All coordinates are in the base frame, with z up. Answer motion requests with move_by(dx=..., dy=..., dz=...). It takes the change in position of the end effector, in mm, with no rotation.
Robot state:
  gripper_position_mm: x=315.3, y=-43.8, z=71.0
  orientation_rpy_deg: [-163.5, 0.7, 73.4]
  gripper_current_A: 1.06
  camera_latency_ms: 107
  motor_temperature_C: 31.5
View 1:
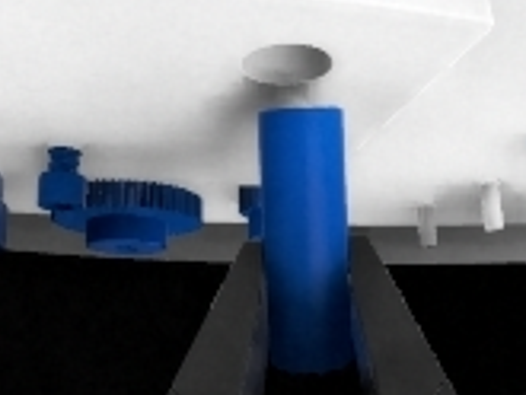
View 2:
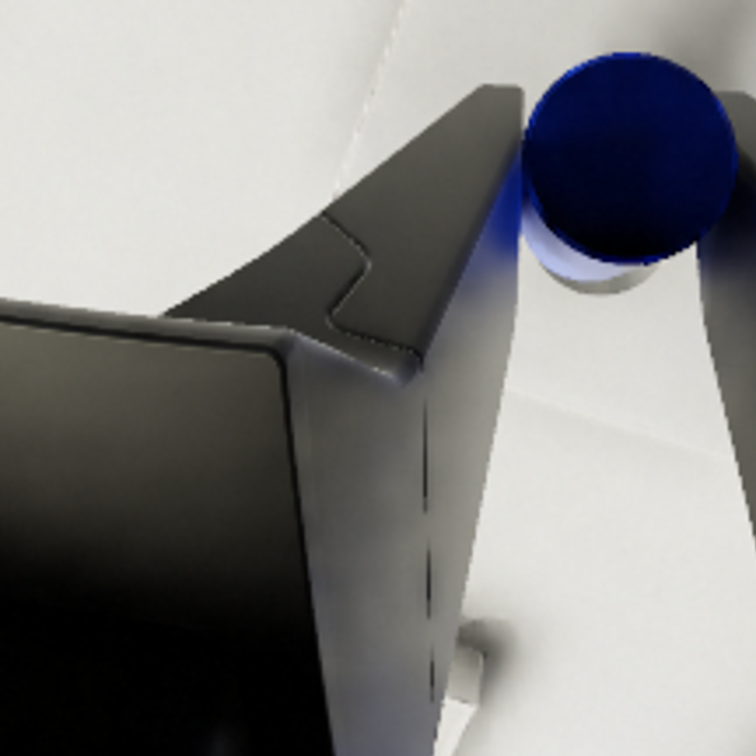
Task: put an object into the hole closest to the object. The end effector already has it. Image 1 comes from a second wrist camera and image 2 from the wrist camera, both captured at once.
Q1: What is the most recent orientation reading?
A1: [-163.5, 0.7, 73.4]
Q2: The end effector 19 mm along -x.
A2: move_by(dx=-19.0, dy=0.0, dz=0.0)
